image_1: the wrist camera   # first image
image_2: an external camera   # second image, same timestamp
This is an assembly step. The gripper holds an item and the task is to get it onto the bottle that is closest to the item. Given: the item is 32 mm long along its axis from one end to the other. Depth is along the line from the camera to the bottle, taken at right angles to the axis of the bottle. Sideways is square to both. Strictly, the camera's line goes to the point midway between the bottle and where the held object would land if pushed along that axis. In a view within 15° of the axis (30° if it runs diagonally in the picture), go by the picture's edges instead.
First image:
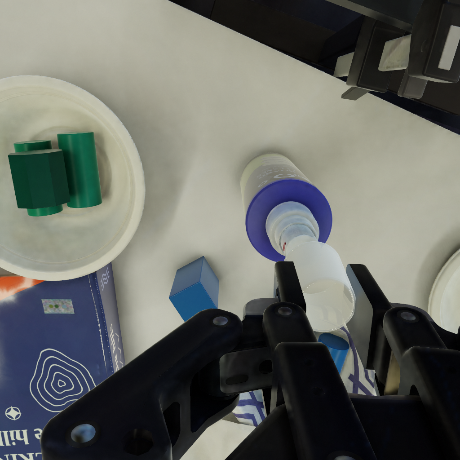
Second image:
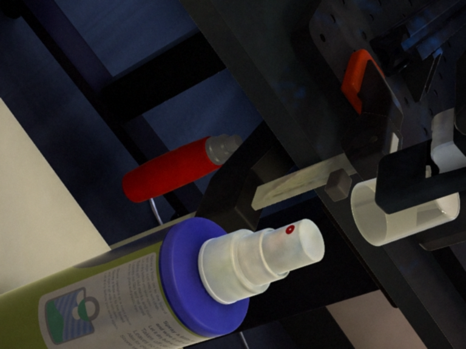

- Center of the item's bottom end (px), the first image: (311, 268)
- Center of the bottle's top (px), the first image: (303, 252)
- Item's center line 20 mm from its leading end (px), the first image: (320, 291)
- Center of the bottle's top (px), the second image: (312, 239)
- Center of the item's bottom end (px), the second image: (369, 214)
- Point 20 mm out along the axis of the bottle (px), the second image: (356, 224)
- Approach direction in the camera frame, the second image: [-0.77, 0.33, 0.55]
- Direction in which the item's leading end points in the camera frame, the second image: [-0.75, 0.30, 0.59]
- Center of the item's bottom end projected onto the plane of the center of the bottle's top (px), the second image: (312, 234)
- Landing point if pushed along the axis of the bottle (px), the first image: (302, 248)
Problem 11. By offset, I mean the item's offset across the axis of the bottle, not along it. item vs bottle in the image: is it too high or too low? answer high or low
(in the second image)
high
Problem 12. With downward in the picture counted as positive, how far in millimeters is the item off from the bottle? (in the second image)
-2.0 mm
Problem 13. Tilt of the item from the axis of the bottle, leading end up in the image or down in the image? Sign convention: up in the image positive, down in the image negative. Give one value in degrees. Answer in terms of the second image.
1
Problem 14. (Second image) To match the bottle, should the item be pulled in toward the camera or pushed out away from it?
Pulled in
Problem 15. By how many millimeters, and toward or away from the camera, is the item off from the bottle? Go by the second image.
0.9 mm away from the camera.
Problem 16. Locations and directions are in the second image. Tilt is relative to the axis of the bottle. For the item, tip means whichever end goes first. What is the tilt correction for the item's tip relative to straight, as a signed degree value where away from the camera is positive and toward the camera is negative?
-3°
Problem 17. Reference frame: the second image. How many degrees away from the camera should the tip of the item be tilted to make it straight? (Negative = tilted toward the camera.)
-3°
